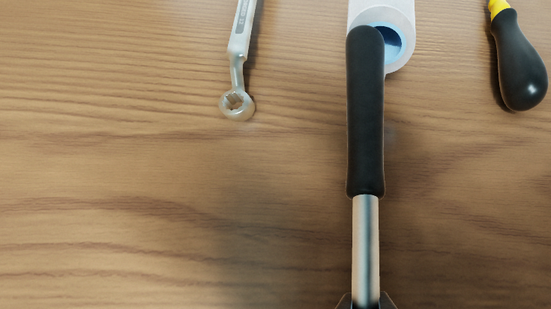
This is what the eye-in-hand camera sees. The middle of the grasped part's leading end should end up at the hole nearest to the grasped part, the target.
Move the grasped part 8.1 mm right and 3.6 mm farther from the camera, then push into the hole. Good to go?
Yes. It's already straight, so go ahead.
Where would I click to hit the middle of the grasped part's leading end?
(365, 38)
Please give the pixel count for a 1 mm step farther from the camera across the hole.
1.9
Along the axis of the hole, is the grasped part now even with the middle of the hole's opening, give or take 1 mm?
Yes
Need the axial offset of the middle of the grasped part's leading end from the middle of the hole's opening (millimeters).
0.5 mm
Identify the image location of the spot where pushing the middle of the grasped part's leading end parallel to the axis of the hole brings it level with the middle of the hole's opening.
(365, 37)
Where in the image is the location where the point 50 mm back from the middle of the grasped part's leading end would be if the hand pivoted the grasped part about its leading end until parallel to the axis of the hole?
(362, 124)
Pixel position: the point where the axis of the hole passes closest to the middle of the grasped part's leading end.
(381, 45)
